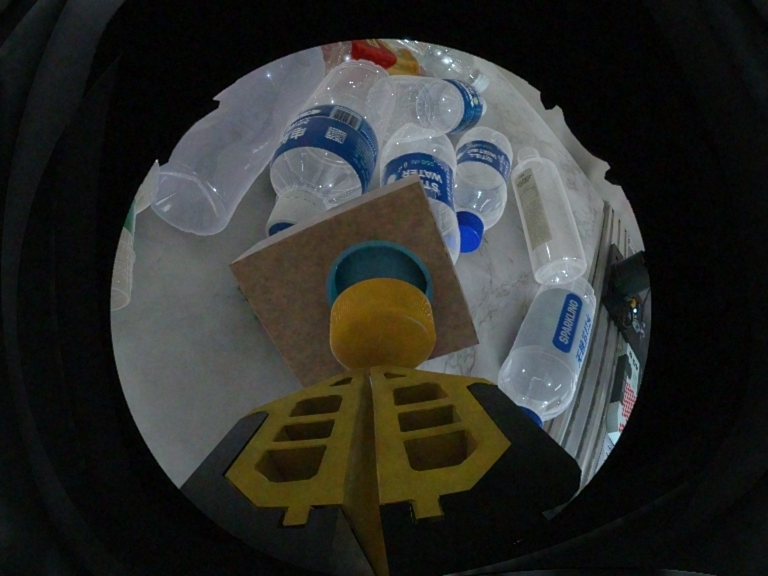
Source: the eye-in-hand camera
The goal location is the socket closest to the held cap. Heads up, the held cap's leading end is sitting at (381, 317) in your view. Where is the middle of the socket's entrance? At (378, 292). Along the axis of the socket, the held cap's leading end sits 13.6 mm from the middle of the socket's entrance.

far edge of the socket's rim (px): (370, 333)
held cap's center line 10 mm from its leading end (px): (383, 342)
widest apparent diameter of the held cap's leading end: 100 px
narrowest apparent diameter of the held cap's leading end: 73 px
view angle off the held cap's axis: 44°
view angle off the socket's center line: 26°
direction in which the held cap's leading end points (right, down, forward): [-0.05, -0.63, 0.78]
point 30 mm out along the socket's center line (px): (367, 341)
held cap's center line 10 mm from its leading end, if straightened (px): (378, 335)
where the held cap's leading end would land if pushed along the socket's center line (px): (384, 298)
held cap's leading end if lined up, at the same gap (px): (374, 311)

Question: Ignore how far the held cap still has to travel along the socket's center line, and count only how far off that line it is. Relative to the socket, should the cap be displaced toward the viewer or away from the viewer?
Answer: Toward the viewer

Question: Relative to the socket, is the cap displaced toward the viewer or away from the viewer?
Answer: Away from the viewer

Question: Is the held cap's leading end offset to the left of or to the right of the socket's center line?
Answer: right

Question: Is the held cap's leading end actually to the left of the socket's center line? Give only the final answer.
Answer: no

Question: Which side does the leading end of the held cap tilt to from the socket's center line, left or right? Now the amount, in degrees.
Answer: left, 10°

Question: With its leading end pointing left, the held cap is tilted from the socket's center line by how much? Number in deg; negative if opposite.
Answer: 10

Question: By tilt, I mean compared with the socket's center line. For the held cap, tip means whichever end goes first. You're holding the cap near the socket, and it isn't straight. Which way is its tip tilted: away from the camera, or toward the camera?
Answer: toward
